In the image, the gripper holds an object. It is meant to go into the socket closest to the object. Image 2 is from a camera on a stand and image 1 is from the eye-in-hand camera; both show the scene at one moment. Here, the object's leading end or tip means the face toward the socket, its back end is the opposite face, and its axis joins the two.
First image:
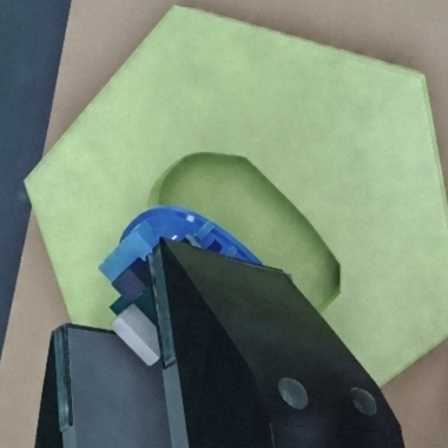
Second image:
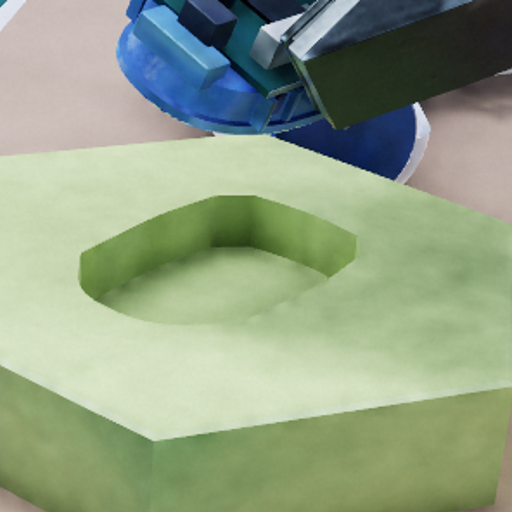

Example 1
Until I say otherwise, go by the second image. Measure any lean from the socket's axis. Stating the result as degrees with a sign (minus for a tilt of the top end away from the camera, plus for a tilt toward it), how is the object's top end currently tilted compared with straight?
+13°

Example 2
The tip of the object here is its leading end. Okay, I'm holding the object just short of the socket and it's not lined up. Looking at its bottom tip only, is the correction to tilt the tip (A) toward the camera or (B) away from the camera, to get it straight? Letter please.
A

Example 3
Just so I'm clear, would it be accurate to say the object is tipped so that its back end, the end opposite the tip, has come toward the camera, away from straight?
Yes

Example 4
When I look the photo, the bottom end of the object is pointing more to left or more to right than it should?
left

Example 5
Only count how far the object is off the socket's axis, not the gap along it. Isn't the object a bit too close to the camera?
No

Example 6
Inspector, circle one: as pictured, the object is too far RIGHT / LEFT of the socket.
Right
